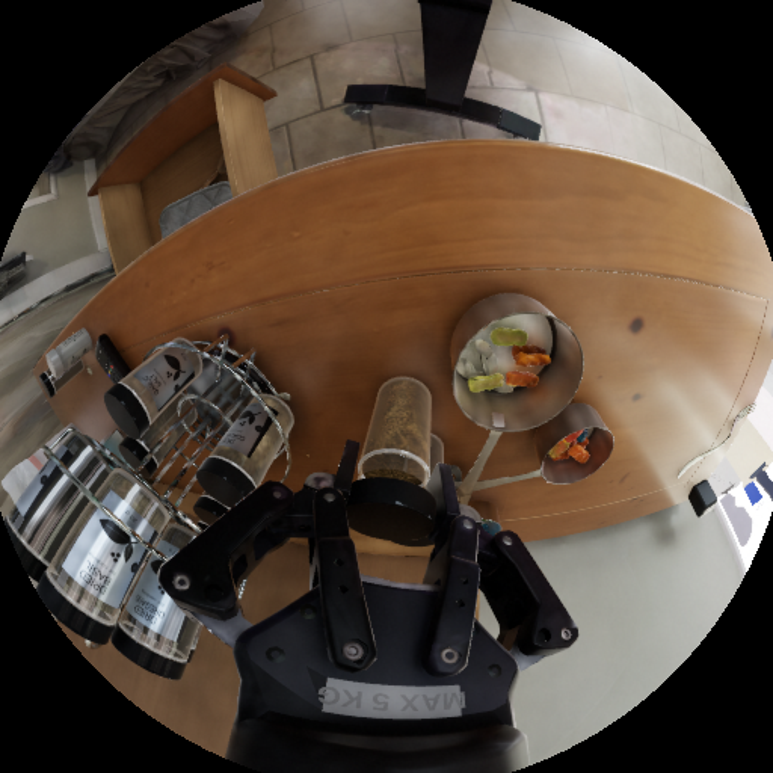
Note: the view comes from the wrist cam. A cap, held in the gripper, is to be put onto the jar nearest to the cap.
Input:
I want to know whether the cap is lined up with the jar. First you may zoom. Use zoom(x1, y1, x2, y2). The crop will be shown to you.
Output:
zoom(320, 350, 510, 540)
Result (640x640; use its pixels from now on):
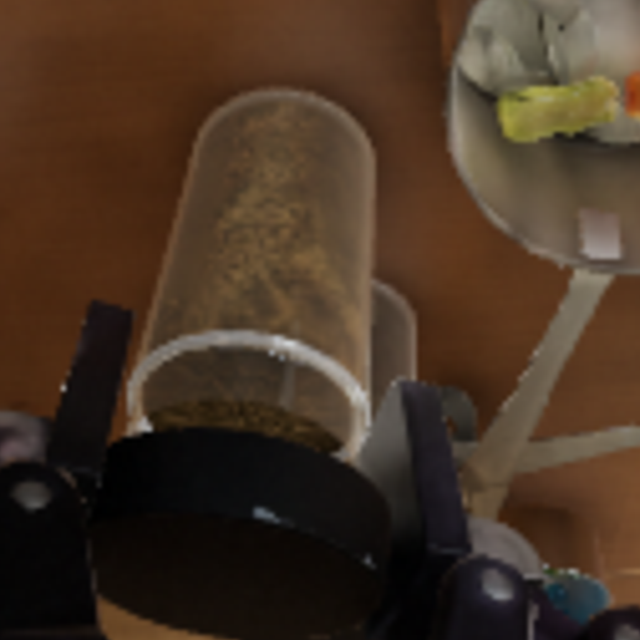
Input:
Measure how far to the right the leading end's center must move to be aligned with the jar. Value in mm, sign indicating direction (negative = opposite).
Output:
-0.4
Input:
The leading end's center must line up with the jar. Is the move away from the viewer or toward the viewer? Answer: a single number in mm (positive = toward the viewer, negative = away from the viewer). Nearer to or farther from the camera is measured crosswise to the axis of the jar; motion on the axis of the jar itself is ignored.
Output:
-15.9
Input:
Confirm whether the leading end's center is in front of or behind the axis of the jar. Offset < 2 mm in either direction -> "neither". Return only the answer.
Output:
in front
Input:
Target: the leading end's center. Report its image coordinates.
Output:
(235, 510)
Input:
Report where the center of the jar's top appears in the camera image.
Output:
(245, 422)
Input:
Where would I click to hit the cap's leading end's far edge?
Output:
(225, 570)
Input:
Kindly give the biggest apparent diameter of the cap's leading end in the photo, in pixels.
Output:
311
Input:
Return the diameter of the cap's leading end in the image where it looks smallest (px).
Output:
142
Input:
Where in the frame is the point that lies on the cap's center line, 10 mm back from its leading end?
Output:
(224, 571)
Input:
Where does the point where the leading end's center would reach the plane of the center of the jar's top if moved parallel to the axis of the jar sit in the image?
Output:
(257, 365)
